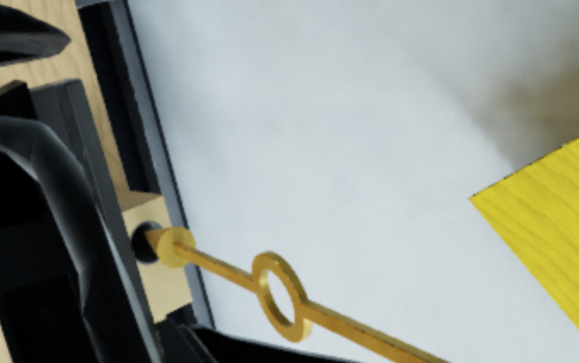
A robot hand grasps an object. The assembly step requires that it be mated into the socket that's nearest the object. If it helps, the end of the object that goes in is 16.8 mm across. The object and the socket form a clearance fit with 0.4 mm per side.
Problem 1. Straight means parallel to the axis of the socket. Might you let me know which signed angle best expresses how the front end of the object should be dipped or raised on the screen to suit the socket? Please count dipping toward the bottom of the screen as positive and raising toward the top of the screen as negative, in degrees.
+5°
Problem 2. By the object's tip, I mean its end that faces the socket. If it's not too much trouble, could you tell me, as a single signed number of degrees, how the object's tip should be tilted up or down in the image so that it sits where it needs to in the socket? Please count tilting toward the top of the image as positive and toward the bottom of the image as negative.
-5°
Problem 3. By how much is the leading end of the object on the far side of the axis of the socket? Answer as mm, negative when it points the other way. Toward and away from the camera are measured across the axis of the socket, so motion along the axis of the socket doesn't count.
-3.4
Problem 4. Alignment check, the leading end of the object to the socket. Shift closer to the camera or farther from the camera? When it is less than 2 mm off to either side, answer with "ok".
Farther
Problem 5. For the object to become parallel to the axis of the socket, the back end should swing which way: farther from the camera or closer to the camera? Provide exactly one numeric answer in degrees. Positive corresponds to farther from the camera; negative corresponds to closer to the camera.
8
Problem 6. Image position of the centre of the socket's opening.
(148, 242)
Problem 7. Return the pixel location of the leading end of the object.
(146, 233)
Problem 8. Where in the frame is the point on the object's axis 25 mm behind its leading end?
(168, 243)
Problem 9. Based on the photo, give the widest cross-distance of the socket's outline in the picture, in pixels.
40
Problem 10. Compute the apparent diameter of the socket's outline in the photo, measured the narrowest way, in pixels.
34
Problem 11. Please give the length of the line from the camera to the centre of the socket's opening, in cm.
33.6 cm
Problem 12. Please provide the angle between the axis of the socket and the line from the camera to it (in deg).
30
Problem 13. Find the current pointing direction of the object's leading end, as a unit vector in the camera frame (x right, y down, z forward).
[-0.35, -0.05, 0.93]
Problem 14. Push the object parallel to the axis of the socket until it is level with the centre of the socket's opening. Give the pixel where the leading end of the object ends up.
(143, 232)
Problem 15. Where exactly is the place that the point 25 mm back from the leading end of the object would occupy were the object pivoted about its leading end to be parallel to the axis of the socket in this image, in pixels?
(176, 239)
